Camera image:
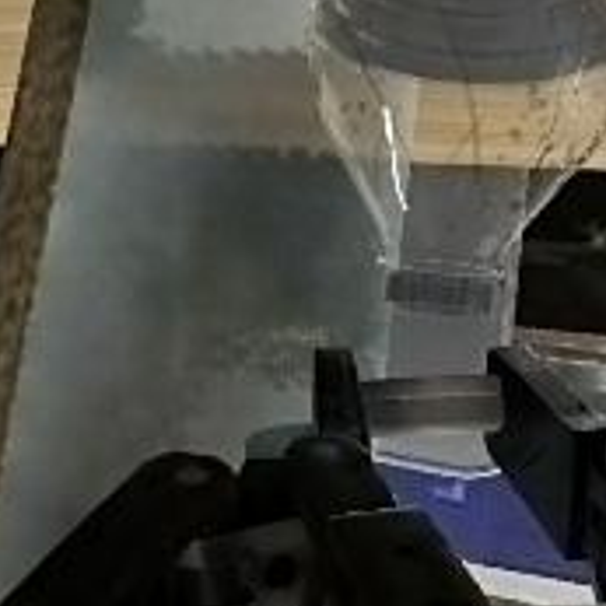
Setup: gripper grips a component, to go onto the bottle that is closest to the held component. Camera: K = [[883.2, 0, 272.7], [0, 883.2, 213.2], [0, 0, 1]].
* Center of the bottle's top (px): [435, 309]
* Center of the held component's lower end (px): [425, 379]
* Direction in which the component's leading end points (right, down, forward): [-0.05, -0.97, 0.23]
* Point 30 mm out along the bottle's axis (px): [419, 463]
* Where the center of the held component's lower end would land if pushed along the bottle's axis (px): [434, 302]
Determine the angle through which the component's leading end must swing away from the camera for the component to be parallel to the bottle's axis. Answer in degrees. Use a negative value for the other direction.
-1
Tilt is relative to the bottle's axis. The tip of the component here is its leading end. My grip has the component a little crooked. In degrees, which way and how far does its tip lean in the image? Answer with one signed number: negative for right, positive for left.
11°
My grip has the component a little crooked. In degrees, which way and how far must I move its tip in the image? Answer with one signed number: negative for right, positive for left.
-11°
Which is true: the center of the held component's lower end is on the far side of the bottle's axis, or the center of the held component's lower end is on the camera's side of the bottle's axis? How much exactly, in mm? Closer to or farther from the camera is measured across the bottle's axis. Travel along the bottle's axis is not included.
Hard to tell from this view: probably between 35.0 mm to the camera's side and 7.0 mm to the camera's side. I'd look again from closer, or from another side.
